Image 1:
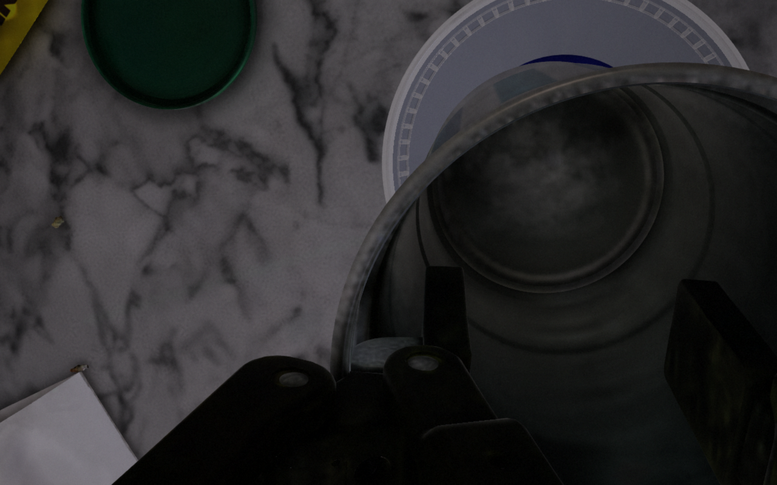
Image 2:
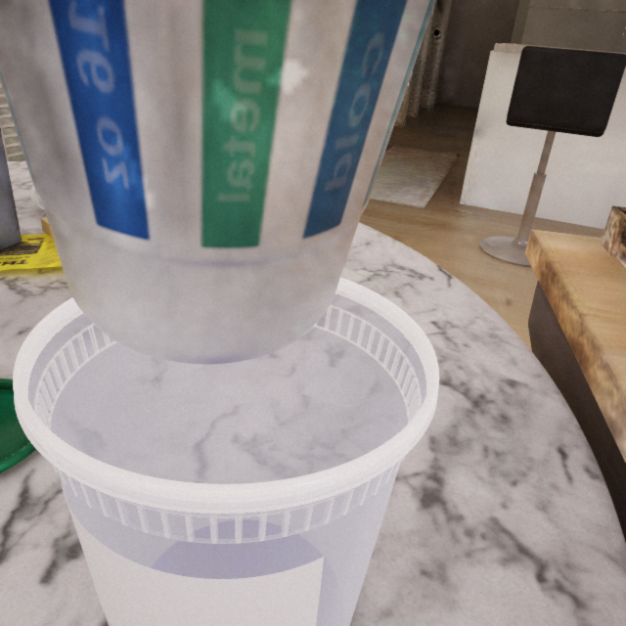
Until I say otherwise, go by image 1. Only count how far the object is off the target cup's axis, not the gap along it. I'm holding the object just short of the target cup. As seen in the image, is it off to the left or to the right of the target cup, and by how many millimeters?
To the left, 7 mm

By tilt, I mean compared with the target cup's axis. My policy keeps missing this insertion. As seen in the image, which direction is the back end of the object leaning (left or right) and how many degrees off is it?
Right, 7.2 degrees

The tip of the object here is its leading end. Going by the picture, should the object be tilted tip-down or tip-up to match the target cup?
tip-down

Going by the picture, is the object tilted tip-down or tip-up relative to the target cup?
tip-up

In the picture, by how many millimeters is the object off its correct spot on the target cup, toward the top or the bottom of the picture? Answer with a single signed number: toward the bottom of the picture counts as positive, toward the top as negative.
+4 mm

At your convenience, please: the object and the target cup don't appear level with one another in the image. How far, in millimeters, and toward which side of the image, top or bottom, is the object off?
Toward the bottom, 4 mm
